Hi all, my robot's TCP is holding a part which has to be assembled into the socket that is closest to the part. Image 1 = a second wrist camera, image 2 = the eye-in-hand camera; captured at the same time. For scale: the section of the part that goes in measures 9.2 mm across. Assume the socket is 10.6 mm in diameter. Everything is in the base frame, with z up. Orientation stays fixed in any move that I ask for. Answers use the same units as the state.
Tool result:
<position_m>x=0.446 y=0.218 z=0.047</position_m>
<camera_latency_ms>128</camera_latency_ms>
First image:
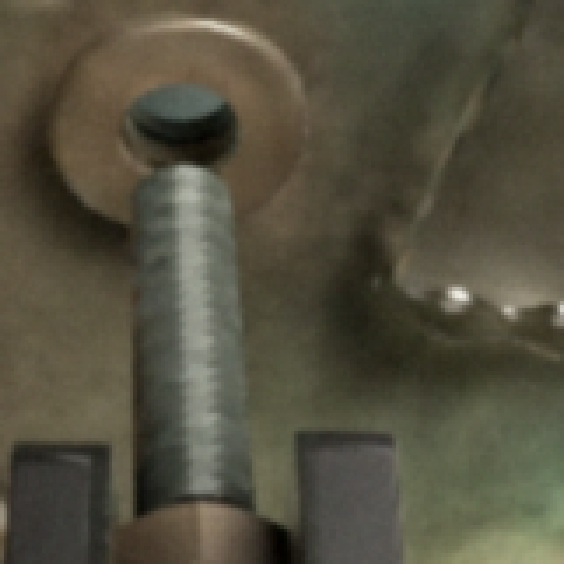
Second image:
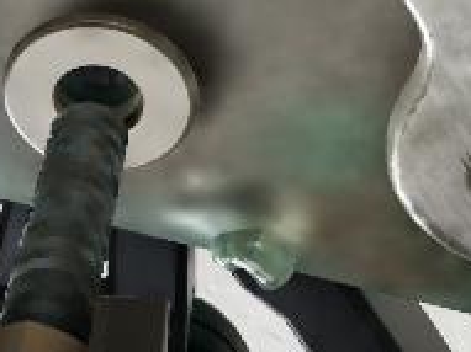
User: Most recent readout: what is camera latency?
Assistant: 128 ms
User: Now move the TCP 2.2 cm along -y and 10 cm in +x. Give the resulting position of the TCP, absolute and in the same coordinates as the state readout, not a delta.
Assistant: x=0.546 y=0.196 z=0.047
